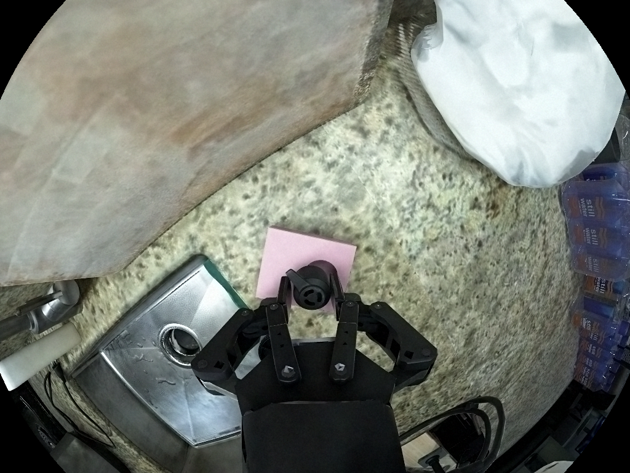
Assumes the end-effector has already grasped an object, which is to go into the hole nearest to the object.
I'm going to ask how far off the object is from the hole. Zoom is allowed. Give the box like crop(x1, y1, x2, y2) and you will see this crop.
crop(280, 220, 380, 320)
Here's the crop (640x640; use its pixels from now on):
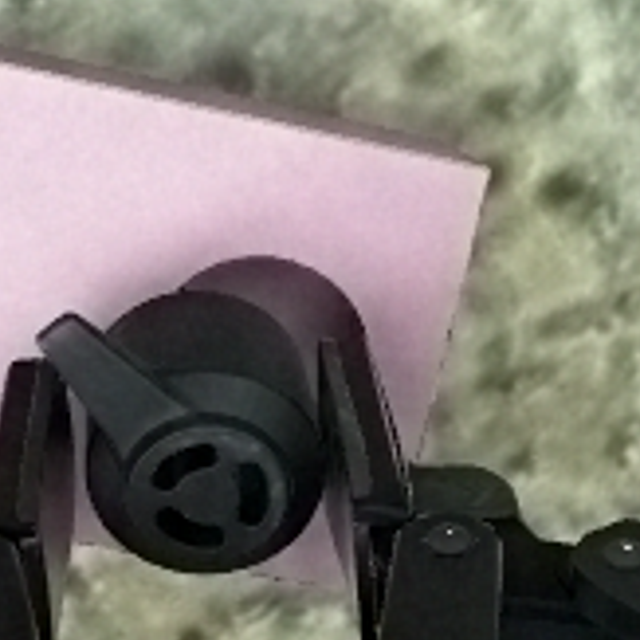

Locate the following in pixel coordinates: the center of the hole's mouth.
(259, 361)

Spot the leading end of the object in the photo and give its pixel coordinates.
(196, 389)

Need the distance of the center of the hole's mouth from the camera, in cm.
22.0 cm

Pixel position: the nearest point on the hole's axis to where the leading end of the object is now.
(263, 372)

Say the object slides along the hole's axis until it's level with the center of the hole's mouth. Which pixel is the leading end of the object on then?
(194, 378)

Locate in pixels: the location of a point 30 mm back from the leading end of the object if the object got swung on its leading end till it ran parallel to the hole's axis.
(211, 457)

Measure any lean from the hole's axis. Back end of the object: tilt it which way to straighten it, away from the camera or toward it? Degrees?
Toward the camera, 8°

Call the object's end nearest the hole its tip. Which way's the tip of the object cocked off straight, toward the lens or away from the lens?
Toward

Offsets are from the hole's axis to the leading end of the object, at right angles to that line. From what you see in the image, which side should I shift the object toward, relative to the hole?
The right

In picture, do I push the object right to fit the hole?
Yes
